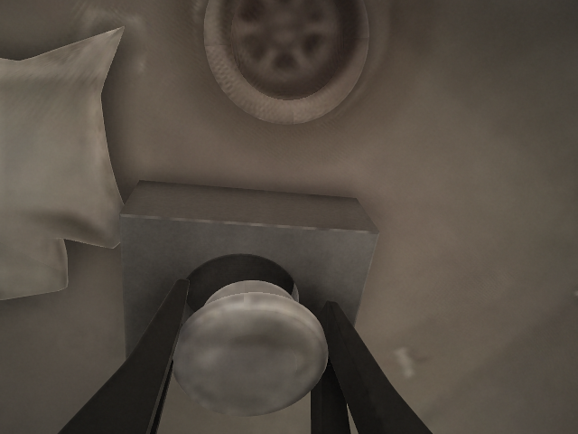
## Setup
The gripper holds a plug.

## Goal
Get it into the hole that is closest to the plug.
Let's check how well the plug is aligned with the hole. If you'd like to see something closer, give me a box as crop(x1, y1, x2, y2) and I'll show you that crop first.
crop(110, 154, 390, 434)
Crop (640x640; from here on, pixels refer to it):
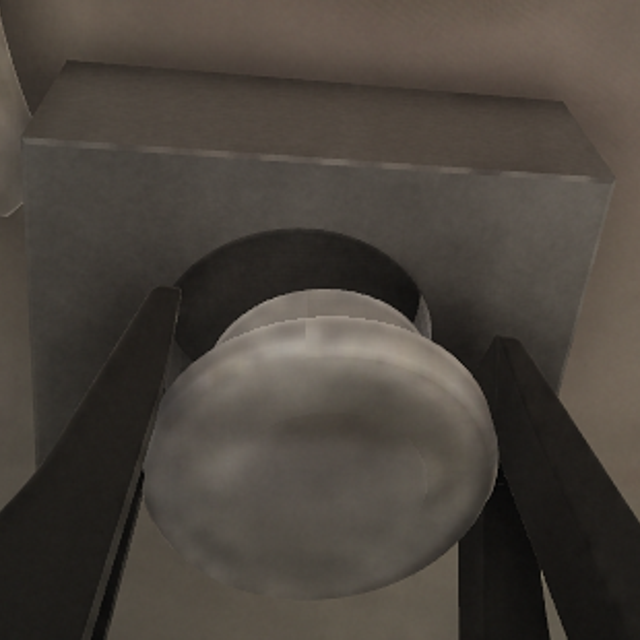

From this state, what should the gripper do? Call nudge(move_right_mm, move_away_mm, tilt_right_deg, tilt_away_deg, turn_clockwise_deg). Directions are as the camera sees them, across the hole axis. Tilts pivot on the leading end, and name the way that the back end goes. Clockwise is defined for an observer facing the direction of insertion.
nudge(-3.2, -2.8, 0, -1, 0)

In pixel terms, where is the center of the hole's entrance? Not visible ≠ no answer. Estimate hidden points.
[294, 346]

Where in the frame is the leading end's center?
[320, 381]

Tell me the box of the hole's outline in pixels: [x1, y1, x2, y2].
[153, 229, 431, 450]

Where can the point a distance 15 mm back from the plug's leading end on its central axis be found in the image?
[323, 467]

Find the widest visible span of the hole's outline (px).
279 px

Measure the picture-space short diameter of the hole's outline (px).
221 px

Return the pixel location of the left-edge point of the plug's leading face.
[203, 387]

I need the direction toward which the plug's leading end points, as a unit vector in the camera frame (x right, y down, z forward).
[-0.11, -0.45, 0.88]

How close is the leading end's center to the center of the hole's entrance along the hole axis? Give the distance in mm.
4.1 mm

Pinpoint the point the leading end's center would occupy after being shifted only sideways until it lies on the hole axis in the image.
[295, 366]

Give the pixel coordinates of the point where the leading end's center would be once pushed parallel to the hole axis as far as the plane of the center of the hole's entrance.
[319, 361]

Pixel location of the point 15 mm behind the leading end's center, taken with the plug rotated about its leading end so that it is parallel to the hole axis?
[324, 466]

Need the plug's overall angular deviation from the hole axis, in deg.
1 degree
